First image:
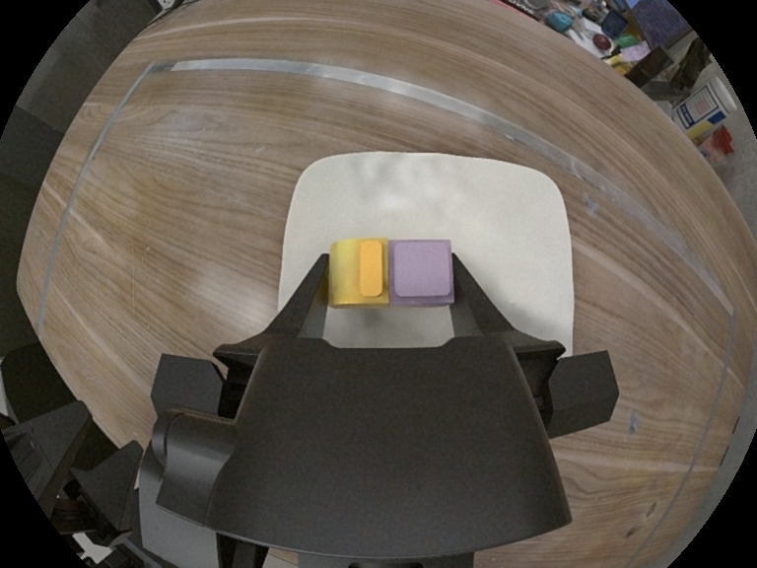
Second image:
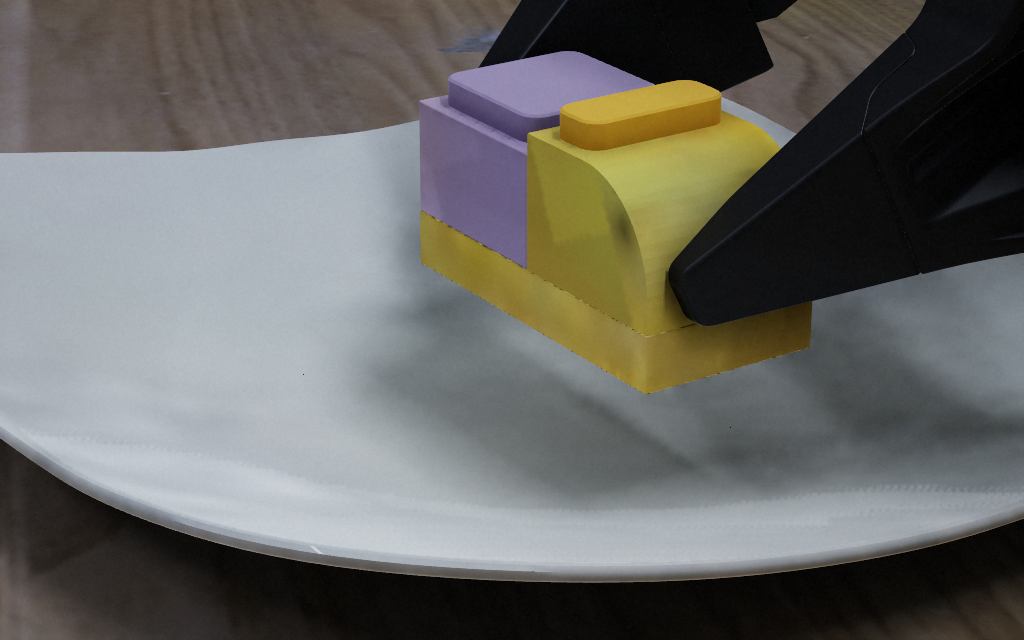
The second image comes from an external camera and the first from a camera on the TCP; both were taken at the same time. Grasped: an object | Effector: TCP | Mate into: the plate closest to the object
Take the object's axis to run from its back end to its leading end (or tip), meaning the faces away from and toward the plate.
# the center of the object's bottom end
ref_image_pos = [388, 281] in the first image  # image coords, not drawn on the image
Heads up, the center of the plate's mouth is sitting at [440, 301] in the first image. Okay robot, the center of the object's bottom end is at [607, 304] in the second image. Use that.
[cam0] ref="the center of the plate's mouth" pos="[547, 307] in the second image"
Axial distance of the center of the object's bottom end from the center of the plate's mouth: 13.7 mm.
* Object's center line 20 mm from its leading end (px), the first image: [388, 274]
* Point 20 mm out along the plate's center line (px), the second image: [554, 199]
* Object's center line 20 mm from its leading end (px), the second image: [609, 188]
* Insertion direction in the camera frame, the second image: [-0.05, 0.94, 0.34]
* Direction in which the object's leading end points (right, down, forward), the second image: [0.00, 0.92, 0.39]
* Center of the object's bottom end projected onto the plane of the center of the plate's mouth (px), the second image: [602, 382]
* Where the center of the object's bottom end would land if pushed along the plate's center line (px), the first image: [387, 283]

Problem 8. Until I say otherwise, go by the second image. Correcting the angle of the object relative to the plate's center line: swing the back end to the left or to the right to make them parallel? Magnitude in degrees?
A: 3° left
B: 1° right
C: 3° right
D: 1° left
C

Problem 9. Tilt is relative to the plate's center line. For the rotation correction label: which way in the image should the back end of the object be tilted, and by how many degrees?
Right, 3°

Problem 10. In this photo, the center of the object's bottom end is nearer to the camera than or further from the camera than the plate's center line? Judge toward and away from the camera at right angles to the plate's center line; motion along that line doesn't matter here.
Nearer

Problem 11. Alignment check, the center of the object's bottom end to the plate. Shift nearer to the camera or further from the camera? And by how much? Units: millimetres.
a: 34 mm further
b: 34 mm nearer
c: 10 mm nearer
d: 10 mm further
a

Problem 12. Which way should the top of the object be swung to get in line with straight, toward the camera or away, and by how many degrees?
Away from the camera, 3°

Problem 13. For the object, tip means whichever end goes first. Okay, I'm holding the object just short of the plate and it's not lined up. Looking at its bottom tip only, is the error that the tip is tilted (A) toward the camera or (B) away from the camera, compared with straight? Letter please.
B

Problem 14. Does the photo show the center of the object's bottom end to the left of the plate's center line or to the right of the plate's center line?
Right

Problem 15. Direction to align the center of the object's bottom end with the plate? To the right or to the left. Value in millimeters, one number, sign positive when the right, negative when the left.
-10

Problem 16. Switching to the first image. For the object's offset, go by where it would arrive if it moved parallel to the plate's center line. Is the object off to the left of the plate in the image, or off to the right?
It's off to the left.

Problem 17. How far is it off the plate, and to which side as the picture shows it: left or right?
34 mm to the left
